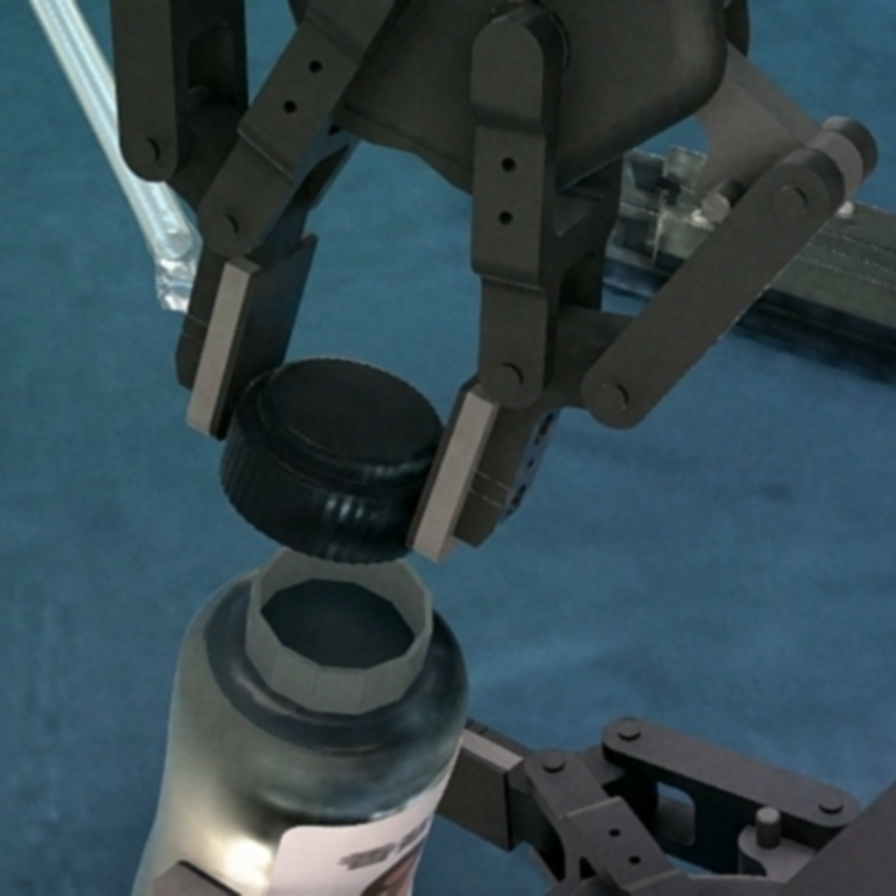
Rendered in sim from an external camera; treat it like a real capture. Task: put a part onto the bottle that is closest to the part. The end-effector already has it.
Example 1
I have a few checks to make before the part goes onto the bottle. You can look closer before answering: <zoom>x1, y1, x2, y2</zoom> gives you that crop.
<zoom>70, 340, 560, 830</zoom>
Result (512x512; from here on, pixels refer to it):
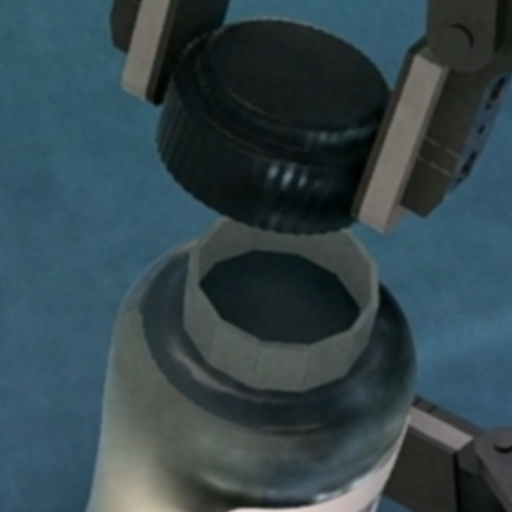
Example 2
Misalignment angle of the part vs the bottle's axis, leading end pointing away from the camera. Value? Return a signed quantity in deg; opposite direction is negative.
-11
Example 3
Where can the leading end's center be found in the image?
(269, 161)
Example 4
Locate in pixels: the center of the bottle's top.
(284, 274)
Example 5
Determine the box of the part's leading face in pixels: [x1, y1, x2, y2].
[154, 91, 382, 237]
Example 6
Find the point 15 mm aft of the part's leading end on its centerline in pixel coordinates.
(290, 94)
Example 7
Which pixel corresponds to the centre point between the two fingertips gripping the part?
(284, 117)
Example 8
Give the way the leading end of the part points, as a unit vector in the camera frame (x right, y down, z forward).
[-0.27, 0.79, 0.55]
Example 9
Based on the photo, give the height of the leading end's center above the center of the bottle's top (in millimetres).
27
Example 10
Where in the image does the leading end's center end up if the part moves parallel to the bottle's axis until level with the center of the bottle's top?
(247, 261)
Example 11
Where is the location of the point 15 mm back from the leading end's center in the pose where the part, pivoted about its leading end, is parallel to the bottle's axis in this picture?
(281, 102)
